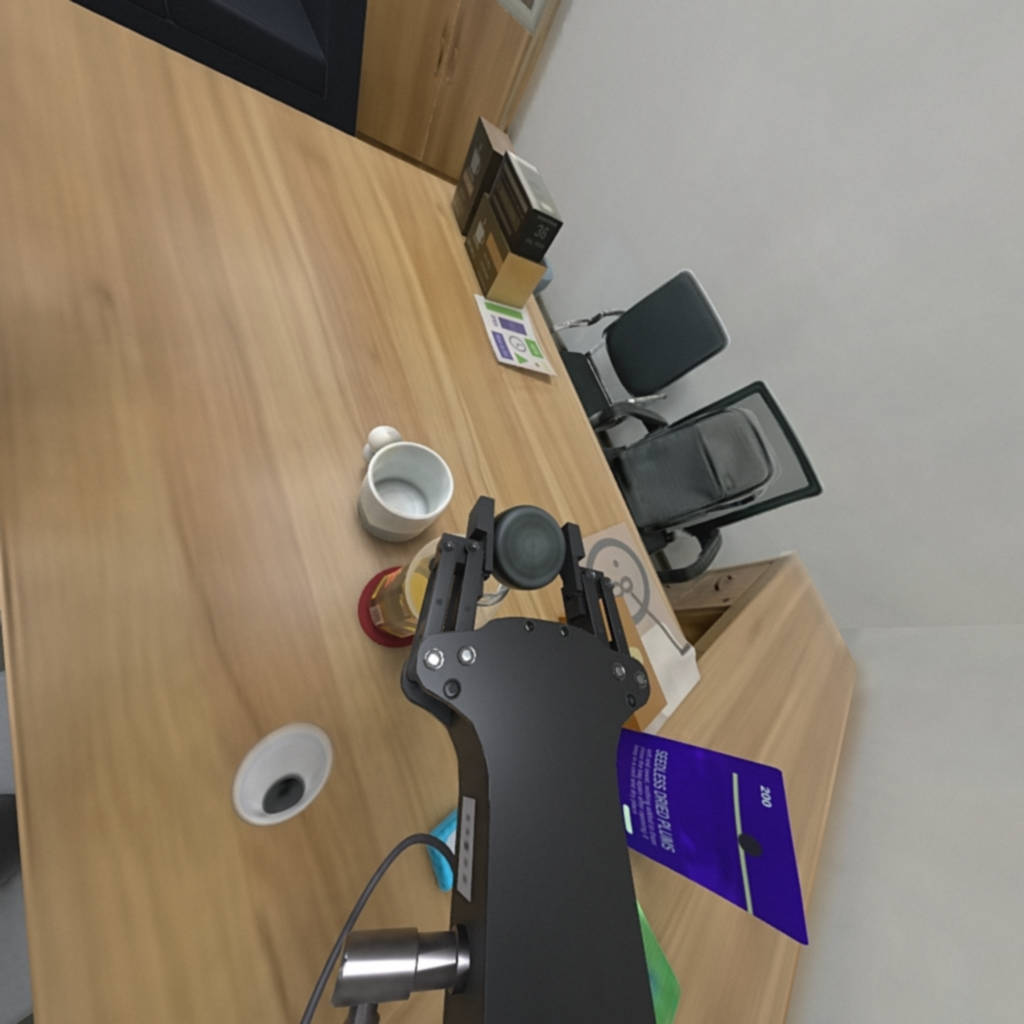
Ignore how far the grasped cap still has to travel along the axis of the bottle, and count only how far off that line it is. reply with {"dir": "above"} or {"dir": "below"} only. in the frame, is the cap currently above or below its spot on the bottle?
{"dir": "above"}
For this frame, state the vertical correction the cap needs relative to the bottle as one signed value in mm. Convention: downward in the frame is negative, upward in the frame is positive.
-2.9 mm
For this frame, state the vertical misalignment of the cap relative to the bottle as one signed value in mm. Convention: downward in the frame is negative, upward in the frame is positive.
+2.9 mm
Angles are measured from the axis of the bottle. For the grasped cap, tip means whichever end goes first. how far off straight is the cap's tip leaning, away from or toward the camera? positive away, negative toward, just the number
+8°
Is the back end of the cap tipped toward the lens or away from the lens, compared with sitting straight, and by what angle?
Toward the lens, 8°
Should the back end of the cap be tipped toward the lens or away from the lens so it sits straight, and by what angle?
Away from the lens, 8°
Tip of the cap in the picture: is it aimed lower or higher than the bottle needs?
higher
